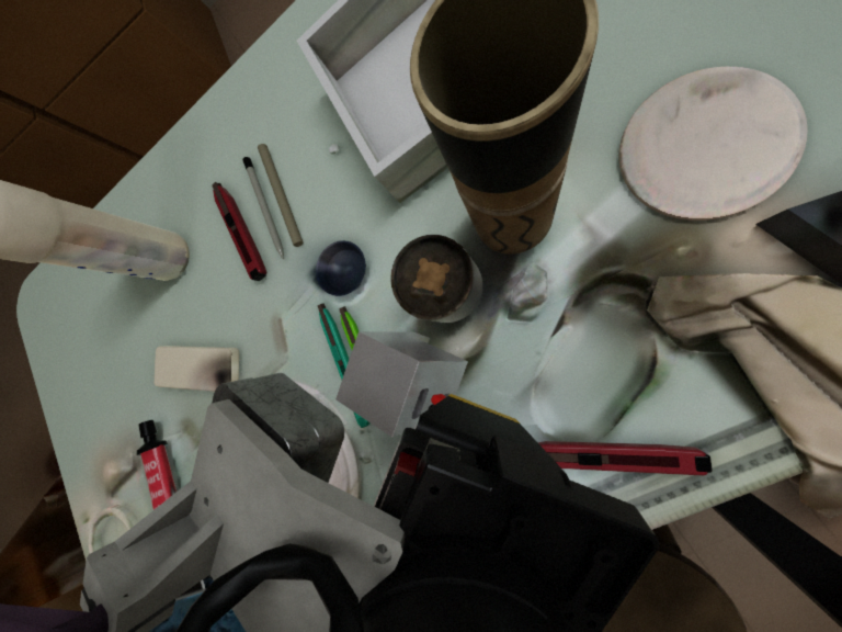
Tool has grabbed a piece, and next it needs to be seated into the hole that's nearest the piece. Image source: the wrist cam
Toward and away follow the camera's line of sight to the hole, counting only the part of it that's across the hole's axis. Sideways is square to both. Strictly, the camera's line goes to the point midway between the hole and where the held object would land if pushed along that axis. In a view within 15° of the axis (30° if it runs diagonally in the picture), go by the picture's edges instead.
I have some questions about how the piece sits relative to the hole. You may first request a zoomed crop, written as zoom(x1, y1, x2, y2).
zoom(360, 340, 470, 450)
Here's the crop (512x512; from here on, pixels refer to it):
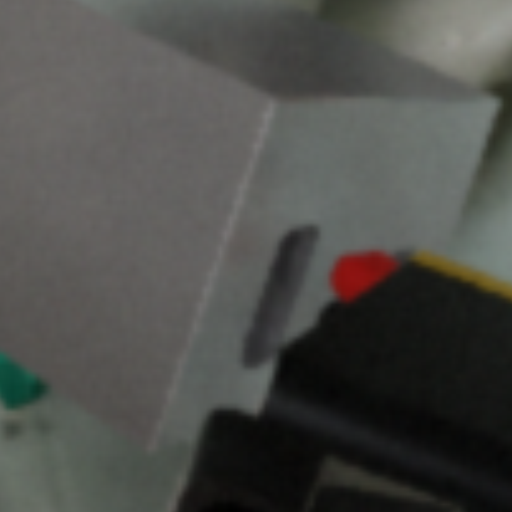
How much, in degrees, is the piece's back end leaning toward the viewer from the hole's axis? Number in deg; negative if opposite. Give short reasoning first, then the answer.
If it were straight, the piece would be seen about 67° from end-on
It's seen about 58° from end-on
Its back end leans 67 - 58 = 9° toward the viewer, so its leading end points away from the viewer
=> 9
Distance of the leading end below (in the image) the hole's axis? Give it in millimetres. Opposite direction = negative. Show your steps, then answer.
Leading end at (332, 307), hole at (279, 297)
Gap along the axis ≈ 8.3 mm
Pushed straight in, it lands at (283, 279)
Its miss has a component of 17.7 px toward the top of the picture
Scale that way ≈ 7.61 px/mm
Offset = 17.7 / 7.61 = 2.3 mm
=> -2.3
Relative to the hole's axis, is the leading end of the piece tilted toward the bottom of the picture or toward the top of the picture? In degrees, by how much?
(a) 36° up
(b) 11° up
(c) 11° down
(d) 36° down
b
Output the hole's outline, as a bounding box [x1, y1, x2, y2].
[241, 226, 318, 369]
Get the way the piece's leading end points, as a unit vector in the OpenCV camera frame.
[-0.62, -0.40, 0.67]
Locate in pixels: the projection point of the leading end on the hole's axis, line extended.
(328, 326)
